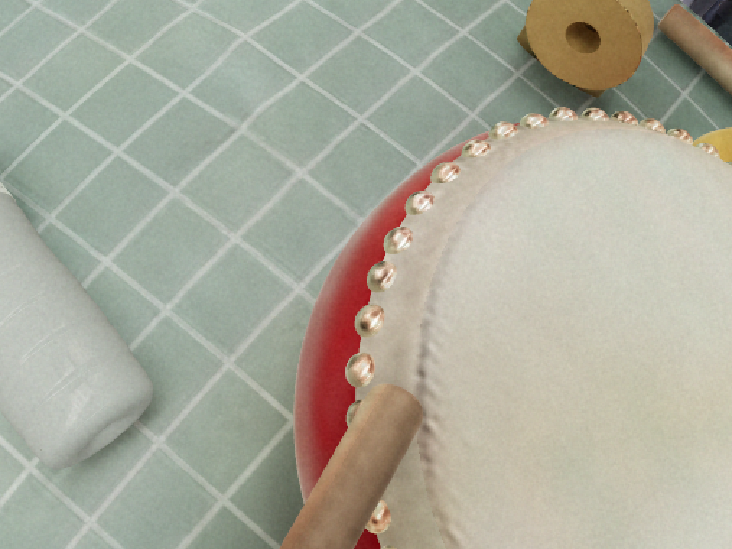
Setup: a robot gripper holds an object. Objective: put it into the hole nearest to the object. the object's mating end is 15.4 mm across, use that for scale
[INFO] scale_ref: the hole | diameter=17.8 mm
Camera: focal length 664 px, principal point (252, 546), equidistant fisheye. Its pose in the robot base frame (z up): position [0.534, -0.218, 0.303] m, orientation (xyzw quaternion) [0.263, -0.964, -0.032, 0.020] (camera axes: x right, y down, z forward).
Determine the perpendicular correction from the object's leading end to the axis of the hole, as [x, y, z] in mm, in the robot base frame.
[13.7, 1.3, -8.0]
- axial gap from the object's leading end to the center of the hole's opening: 242.6 mm
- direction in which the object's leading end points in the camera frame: [0.50, -0.86, 0.07]
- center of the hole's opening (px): (582, 37)
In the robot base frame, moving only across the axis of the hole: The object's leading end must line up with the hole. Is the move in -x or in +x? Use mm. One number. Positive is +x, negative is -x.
13.7
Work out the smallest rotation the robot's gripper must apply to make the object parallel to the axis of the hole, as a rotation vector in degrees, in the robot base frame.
[9, 1, -4]
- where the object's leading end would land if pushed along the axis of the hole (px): (614, 44)
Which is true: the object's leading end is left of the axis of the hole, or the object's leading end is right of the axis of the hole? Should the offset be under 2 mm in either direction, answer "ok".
right
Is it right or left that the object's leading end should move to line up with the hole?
left
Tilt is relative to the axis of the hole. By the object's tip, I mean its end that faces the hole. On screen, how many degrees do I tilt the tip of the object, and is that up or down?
9°, down
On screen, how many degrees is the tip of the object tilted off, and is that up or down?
9°, up
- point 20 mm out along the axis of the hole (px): (573, 51)
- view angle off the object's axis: 68°
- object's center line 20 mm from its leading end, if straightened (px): (363, 455)
